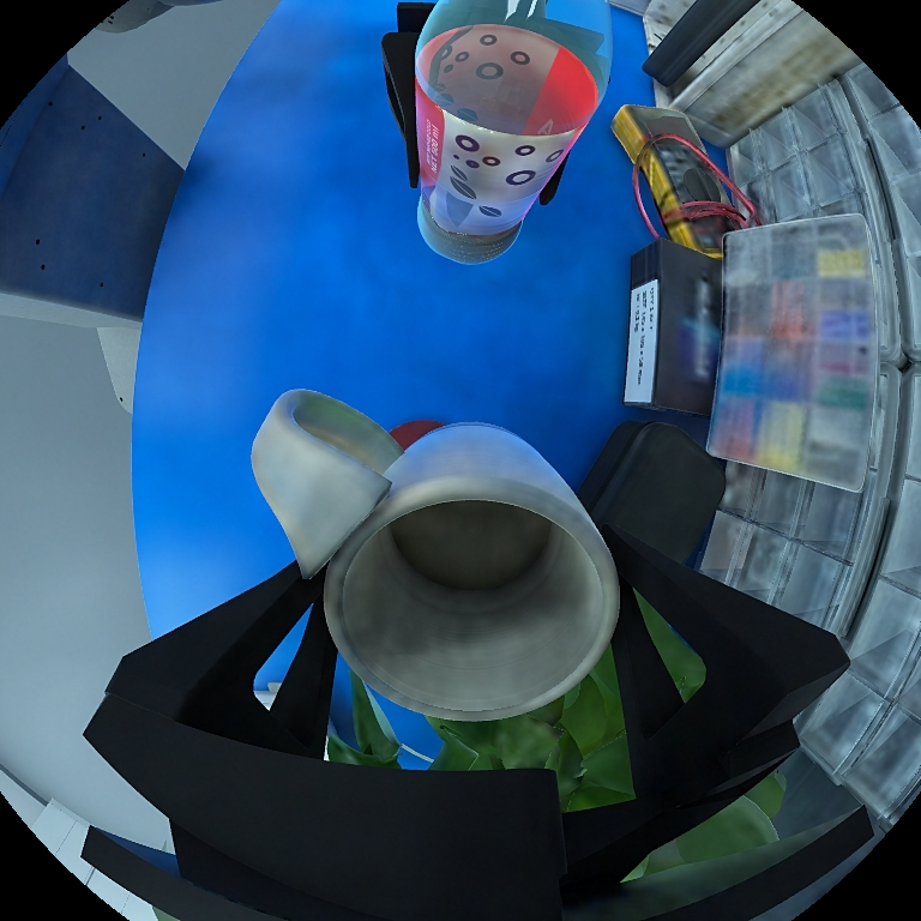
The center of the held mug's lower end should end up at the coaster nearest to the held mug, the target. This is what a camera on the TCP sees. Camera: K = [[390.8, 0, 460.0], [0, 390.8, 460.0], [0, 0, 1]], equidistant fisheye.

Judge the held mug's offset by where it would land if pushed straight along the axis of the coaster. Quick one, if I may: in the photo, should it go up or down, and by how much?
Down, 9.8 mm
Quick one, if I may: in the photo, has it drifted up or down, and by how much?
Up, 9.8 mm
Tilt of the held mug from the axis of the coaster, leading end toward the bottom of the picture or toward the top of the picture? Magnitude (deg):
1° up
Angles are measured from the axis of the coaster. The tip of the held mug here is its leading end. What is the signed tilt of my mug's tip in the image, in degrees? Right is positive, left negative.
6°
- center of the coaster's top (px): x=424, y=476
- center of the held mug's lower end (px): x=470, y=505
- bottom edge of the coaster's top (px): x=425, y=530
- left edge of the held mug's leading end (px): x=387, y=504
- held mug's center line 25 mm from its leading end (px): x=471, y=522
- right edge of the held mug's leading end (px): x=552, y=504
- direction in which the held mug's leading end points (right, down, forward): [0.00, -0.18, 0.98]
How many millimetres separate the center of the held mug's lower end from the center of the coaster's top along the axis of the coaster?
Can't tell exactly from nearly end-on: about 108 to 139 mm. A side view would settle it.
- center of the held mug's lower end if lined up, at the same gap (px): x=426, y=526
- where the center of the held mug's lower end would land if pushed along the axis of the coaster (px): x=451, y=463
